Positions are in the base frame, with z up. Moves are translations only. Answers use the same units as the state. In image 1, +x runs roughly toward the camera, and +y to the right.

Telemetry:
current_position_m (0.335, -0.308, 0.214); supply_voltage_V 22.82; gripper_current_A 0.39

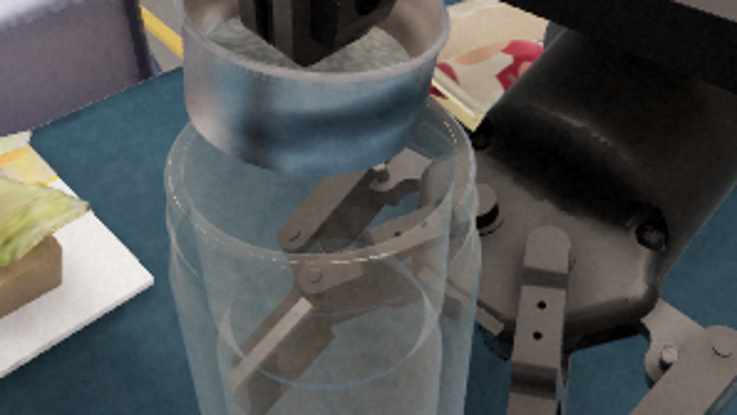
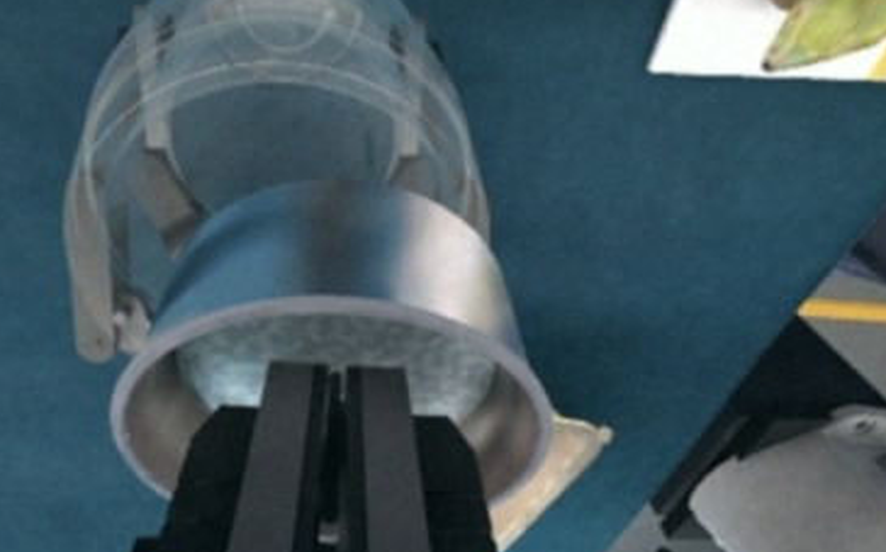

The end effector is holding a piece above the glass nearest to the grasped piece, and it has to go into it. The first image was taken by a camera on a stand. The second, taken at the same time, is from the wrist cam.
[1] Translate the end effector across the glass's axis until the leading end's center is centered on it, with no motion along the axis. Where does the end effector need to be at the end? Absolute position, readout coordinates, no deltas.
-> (0.343, -0.306, 0.214)
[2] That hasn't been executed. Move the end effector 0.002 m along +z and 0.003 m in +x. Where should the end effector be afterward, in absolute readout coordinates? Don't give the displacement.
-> (0.338, -0.308, 0.216)
